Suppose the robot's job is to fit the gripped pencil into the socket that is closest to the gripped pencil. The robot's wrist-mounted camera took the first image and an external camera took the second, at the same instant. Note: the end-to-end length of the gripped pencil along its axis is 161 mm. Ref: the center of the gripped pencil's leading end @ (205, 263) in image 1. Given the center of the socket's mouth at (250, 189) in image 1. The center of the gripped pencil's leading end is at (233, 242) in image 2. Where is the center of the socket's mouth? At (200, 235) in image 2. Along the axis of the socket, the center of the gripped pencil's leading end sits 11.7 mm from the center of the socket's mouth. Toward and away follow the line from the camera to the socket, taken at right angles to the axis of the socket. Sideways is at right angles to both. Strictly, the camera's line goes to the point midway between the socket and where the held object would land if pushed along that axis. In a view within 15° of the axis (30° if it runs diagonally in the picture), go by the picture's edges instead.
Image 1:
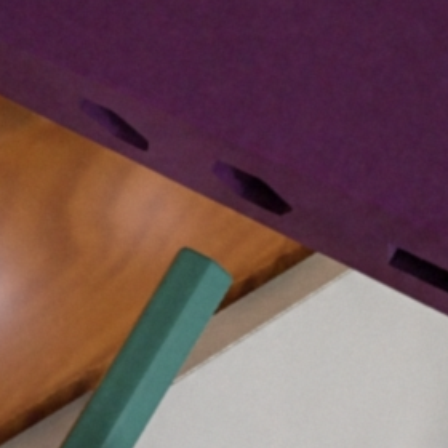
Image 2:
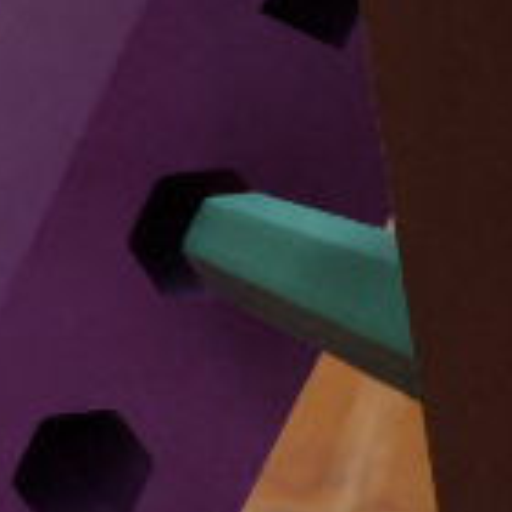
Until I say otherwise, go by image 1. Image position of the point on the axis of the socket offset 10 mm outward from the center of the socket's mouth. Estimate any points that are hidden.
(212, 255)
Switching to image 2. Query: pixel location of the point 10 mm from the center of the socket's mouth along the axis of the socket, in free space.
(247, 261)
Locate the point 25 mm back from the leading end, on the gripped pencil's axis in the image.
(358, 292)
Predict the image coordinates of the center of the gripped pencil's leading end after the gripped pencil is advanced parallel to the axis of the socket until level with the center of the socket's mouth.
(179, 213)
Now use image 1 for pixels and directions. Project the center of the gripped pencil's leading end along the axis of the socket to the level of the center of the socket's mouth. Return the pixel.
(252, 184)
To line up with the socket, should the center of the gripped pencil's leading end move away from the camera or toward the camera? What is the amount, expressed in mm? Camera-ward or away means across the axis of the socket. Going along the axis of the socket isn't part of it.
away, 2.9 mm
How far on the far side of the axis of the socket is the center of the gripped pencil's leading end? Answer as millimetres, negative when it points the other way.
-2.9
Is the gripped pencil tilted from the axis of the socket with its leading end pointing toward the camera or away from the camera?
away
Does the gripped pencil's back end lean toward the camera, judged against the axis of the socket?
yes
